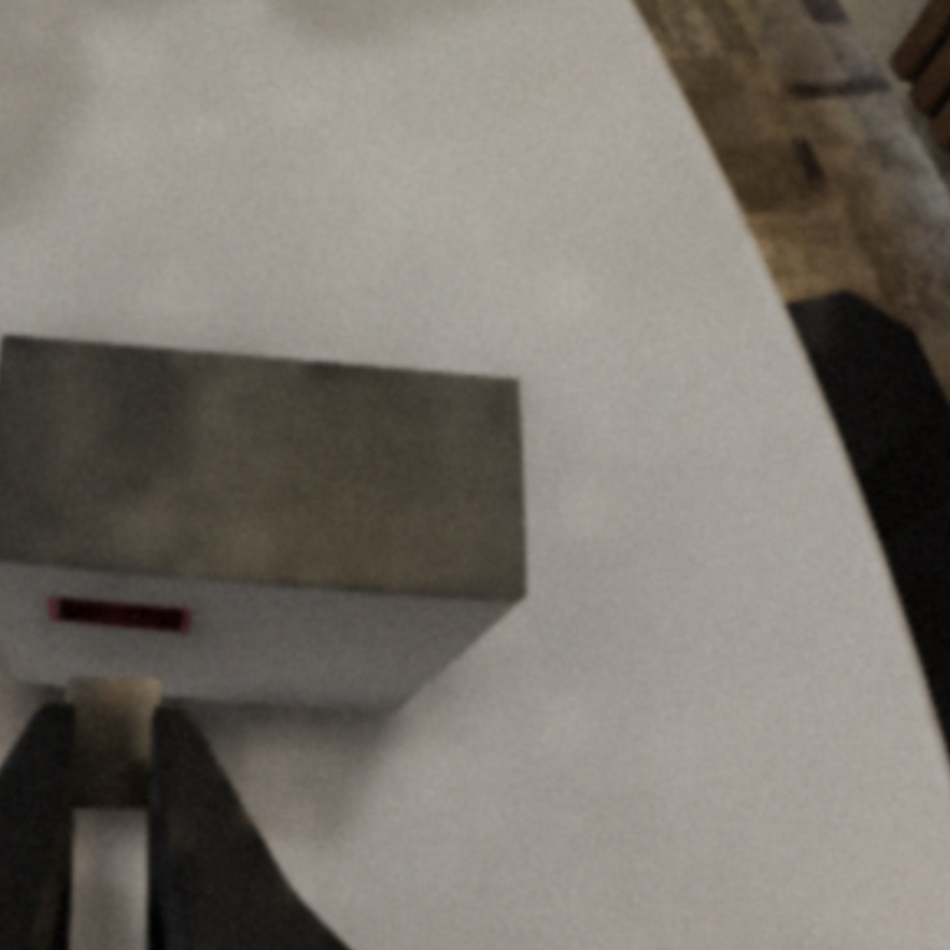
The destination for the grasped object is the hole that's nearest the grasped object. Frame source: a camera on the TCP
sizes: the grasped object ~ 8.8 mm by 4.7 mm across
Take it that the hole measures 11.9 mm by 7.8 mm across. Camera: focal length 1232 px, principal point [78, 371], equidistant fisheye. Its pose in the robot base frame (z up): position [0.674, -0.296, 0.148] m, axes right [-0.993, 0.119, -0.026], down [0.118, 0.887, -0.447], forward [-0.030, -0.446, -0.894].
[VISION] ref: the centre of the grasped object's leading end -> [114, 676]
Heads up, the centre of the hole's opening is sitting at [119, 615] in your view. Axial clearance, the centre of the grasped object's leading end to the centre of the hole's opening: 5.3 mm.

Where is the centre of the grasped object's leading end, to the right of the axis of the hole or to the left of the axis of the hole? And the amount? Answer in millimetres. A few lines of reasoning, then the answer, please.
Leading end at [114, 676], hole at [119, 615]
Gap along the axis ≈ 5.3 mm
Pushed straight in, it lands at [119, 622]
Its miss has a component of 1.2 px to the right
Scale that way ≈ 10.55 px/mm
Offset = 1.2 / 10.55 = 0.1 mm
Final answer: Right, 0.1 mm
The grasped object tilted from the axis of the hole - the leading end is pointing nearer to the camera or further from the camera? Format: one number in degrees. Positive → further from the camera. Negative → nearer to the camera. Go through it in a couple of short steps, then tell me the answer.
If it were straight, the grasped object would be seen about 78° from end-on
It's seen about 94° from end-on
Its tail end leans 94 - 78 = 16° further from the camera, so its leading end points nearer to the camera
Final answer: -16
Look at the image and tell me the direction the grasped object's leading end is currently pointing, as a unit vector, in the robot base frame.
[-0.14, -0.95, 0.27]
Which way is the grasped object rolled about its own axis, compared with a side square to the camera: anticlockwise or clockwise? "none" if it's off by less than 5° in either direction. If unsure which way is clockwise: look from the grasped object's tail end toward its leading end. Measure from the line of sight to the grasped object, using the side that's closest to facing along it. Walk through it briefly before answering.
Across its leading end, its midline runs from [67, 675] to [160, 676]
Square to the camera, that would run from [67, 675] to [160, 676]
So it's rolled about 0°
Final answer: none
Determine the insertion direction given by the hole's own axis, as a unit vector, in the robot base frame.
[-0.22, -0.97, 0.00]
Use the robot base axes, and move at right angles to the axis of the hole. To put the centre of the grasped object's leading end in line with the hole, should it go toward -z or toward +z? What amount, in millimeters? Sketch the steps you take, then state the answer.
Move to the right ≈ -0.1 mm, along [-0.97, 0.22, -0.02]
Move further from the camera ≈ -2.6 mm, along [0.02, 0.00, -1.00]
z: -0.1 × -0.02 + -2.6 × -1.0 = 2.6 mm
Final answer: +z, 2.6 mm
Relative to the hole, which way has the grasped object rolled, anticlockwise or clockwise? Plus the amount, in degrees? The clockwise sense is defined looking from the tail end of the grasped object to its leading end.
0°
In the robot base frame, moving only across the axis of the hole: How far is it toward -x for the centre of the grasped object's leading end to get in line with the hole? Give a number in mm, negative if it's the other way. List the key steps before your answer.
Move to the right ≈ -0.1 mm, along [-0.97, 0.22, -0.02]
Move further from the camera ≈ -2.6 mm, along [0.02, 0.00, -1.00]
x: -0.1 × -0.97 + -2.6 × 0.02 = 0.0 mm
Final answer: 0.0
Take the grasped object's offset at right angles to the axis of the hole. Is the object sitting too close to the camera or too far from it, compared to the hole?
Too far
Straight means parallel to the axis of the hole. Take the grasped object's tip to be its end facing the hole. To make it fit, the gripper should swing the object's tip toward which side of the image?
Right
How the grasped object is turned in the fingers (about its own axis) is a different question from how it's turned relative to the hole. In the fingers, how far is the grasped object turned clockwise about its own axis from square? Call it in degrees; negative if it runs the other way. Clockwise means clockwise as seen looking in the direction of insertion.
0
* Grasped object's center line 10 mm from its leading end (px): [112, 779]
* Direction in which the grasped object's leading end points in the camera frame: [0.02, -0.98, 0.18]
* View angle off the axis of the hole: 75°
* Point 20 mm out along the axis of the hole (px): [97, 826]
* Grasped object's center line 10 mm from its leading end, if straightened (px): [103, 779]
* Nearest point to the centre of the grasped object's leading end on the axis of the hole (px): [113, 670]
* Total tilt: 16°
